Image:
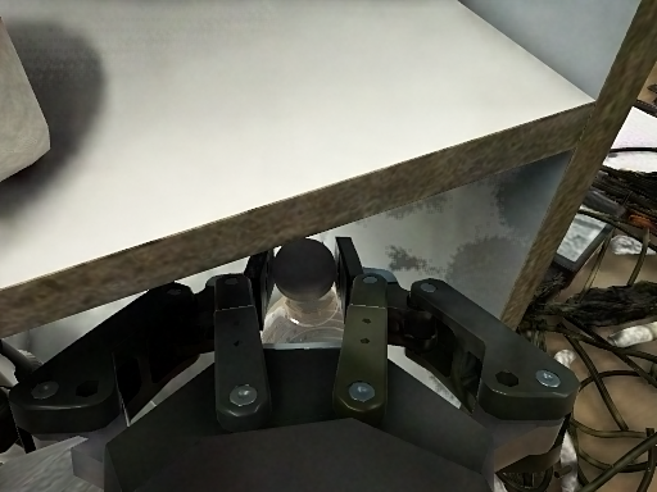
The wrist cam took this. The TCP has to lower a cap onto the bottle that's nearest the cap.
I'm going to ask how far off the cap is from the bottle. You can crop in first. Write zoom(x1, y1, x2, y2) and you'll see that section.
zoom(230, 200, 360, 330)
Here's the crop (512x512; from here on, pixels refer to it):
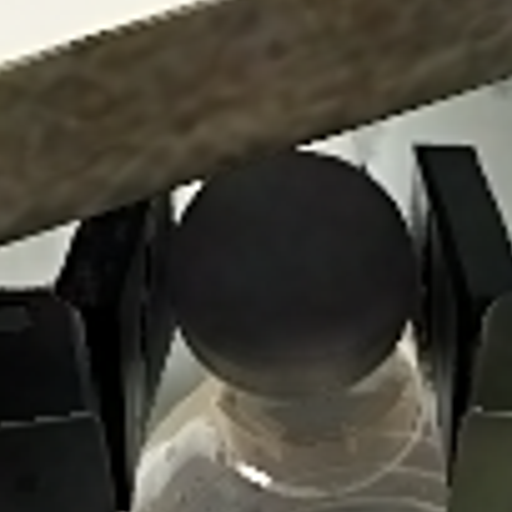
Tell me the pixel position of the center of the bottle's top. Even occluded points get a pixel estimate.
(310, 357)
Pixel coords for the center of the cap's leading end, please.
(293, 288)
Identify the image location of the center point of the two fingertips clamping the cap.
(291, 225)
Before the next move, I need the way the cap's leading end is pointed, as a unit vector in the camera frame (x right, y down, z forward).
[-0.03, 0.43, 0.90]
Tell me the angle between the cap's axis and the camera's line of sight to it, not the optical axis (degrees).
22.3°
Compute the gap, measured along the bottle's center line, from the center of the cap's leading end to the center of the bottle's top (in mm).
10 mm
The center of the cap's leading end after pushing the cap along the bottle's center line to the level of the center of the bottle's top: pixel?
(301, 338)
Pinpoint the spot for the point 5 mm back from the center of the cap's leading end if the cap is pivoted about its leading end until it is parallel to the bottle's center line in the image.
(288, 261)
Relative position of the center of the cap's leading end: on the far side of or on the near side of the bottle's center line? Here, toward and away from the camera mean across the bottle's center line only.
far side
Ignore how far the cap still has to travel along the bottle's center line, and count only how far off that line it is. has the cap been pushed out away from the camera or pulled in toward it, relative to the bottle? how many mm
pushed out away from the camera, 3 mm
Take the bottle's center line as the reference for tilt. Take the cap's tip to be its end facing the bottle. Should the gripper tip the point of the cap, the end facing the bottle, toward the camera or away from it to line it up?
Toward the camera
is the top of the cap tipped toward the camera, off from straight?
yes
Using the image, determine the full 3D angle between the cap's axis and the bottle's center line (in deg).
14.2°
